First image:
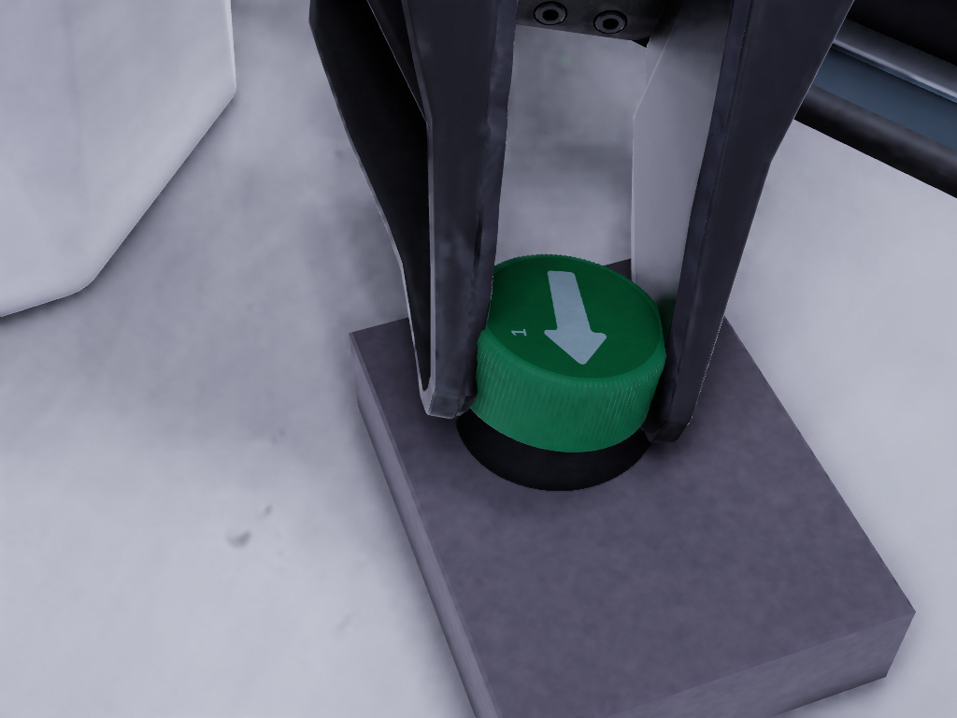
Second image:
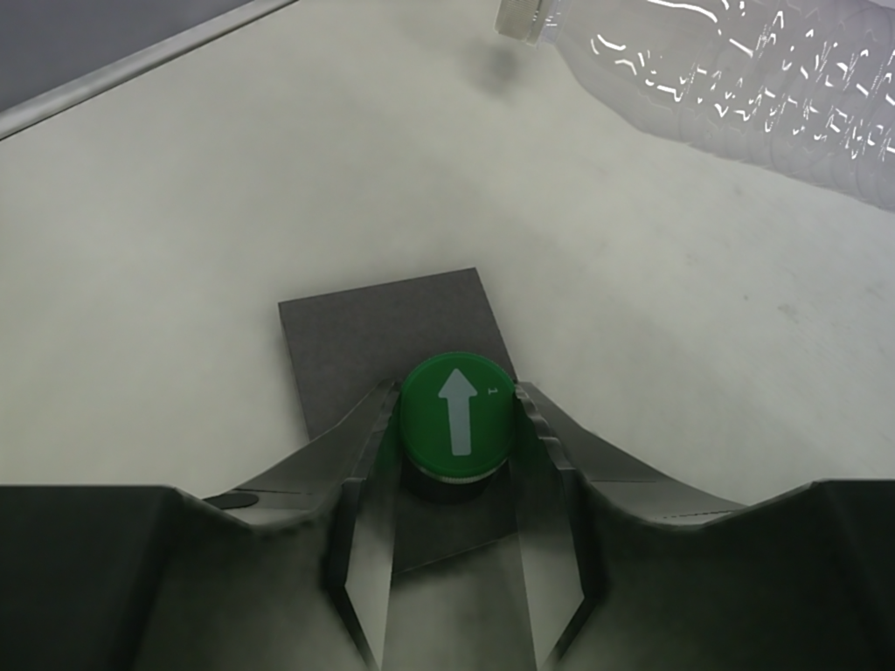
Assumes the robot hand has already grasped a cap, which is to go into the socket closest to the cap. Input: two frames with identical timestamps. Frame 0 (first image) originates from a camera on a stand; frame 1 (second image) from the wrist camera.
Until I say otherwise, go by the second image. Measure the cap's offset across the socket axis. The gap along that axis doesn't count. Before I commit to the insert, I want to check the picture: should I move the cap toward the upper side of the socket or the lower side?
Move it toward the lower side in the picture.
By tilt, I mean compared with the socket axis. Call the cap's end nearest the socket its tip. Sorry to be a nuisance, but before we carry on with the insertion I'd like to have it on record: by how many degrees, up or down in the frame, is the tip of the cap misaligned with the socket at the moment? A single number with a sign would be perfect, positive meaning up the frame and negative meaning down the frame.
+7°
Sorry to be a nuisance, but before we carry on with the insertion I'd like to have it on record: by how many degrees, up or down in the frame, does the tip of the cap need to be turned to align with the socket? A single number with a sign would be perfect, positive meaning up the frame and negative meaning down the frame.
-7°
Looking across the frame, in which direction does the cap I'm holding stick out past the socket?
To the right.
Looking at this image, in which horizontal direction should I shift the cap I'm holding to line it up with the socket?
To the left.
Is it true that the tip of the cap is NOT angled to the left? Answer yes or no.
yes
